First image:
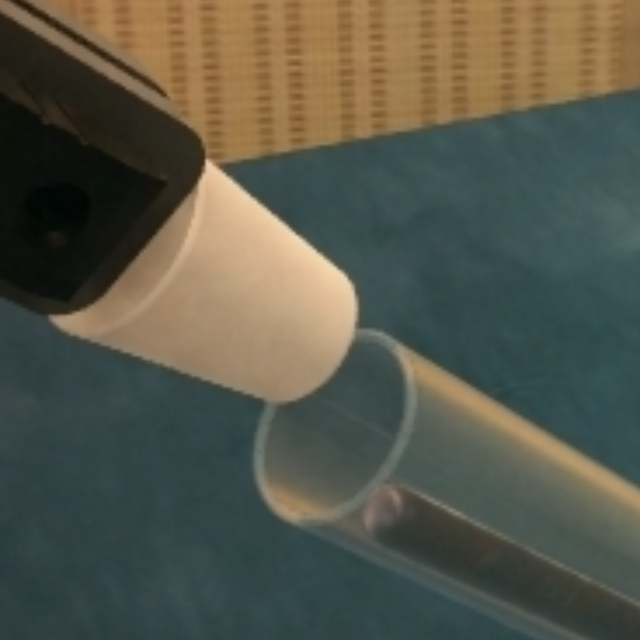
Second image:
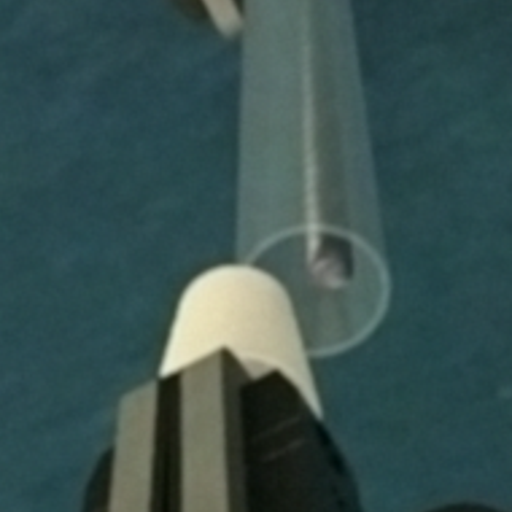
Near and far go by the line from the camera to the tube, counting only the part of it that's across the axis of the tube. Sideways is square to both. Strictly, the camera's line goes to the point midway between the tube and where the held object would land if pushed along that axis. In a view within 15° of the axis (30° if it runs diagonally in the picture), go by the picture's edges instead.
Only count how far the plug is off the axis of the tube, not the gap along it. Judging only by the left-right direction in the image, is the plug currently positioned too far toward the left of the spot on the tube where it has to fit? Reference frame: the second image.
Yes

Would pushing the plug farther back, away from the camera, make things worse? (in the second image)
Yes

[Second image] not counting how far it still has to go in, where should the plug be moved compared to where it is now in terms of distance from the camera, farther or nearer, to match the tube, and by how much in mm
nearer, 1.4 mm
